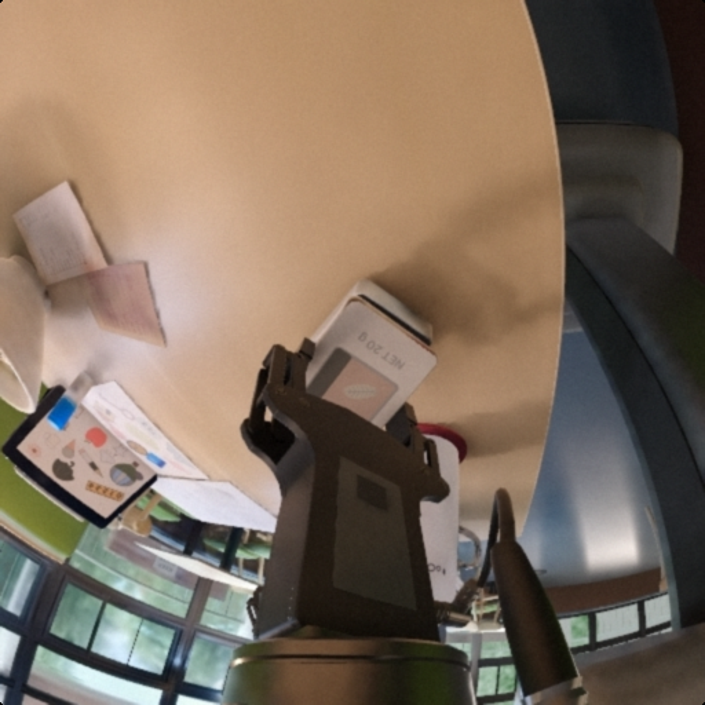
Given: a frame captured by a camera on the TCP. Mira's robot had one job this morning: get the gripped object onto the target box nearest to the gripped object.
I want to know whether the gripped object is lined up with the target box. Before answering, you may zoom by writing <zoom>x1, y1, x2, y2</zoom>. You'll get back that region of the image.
<zoom>250, 190, 520, 460</zoom>
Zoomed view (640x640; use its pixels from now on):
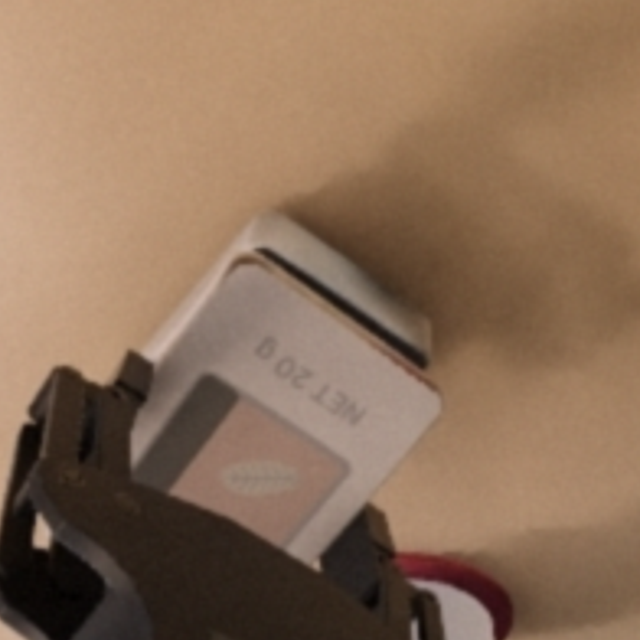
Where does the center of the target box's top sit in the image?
(252, 398)
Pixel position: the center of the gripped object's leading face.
(238, 456)
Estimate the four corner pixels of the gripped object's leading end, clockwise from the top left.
(241, 240), (445, 387), (236, 630), (44, 518)
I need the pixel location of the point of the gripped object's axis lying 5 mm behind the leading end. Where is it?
(239, 465)
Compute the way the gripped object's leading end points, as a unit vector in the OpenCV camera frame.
[-0.02, -0.35, 0.94]
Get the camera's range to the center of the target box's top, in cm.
22.7 cm
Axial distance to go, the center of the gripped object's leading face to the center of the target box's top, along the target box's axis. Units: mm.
28 mm
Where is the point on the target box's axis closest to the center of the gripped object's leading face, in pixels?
(236, 472)
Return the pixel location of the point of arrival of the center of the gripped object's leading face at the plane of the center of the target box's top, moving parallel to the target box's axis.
(255, 382)
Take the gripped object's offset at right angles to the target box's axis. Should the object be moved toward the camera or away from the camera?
away from the camera
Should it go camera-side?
No.
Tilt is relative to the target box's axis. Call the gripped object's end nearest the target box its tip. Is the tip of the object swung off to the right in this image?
No.
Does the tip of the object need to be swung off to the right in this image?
Yes.
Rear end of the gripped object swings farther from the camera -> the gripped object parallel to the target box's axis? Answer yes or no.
Yes
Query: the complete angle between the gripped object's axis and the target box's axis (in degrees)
24 degrees
